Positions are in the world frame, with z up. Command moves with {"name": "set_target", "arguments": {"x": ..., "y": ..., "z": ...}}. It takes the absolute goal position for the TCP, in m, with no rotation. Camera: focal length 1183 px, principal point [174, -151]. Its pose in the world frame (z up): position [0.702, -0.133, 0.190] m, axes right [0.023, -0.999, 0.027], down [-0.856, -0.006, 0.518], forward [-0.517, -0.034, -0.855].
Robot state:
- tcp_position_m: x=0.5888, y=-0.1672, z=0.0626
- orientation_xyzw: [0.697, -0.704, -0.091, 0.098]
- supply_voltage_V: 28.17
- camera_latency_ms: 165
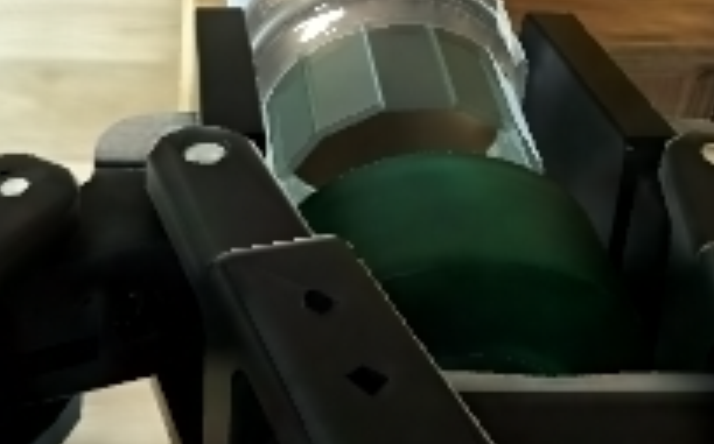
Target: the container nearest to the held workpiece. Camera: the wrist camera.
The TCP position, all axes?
x=0.5888, y=-0.1672, z=0.0626
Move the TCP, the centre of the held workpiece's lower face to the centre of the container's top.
{"name": "set_target", "arguments": {"x": 0.5862, "y": -0.1681, "z": 0.0477}}
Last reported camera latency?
165 ms
